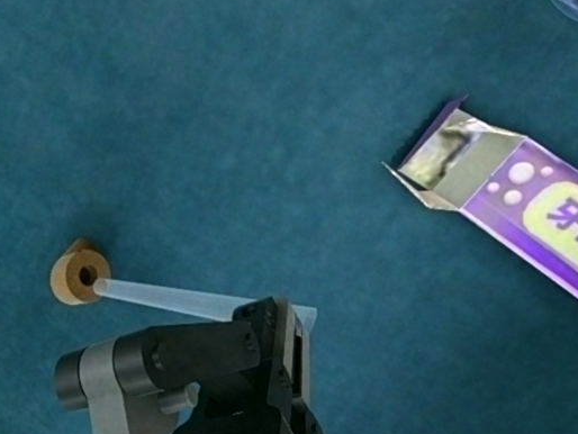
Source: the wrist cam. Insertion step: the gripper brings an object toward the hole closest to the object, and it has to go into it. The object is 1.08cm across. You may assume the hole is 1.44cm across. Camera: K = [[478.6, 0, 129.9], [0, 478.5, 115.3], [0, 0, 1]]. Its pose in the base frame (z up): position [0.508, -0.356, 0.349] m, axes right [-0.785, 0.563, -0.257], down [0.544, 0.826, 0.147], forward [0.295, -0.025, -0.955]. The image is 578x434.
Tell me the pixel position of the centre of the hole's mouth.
[88, 275]
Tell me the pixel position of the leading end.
[100, 286]
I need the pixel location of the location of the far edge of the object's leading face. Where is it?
[107, 285]
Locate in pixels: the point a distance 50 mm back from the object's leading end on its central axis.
[135, 292]
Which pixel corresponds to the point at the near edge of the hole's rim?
[79, 277]
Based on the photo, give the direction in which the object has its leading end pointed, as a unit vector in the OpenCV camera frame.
[-0.47, 0.23, 0.85]
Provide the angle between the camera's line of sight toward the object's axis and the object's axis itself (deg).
25°
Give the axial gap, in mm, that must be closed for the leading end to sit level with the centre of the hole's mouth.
10 mm
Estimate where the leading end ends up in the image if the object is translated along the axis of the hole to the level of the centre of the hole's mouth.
[93, 287]
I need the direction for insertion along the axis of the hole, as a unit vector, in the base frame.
[0.82, 0.00, -0.57]
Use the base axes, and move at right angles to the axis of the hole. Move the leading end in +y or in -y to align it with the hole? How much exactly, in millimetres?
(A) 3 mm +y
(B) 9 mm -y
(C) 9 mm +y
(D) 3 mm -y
B
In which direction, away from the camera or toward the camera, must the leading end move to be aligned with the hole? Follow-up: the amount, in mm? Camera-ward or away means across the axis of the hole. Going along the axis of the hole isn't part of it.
Toward, 3 mm
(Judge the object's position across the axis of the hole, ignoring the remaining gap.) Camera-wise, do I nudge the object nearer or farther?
nearer
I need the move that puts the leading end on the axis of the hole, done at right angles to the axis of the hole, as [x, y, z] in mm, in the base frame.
[-1.0, -9.0, -1.4]
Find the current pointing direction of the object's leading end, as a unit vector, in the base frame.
[0.75, -0.10, -0.66]
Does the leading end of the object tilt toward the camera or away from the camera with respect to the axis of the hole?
Away
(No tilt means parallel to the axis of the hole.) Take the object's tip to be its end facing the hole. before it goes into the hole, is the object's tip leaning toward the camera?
no
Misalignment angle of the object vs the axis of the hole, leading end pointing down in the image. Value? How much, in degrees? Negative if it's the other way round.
-8
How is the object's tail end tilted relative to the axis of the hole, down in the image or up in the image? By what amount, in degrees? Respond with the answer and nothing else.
Down, 8°
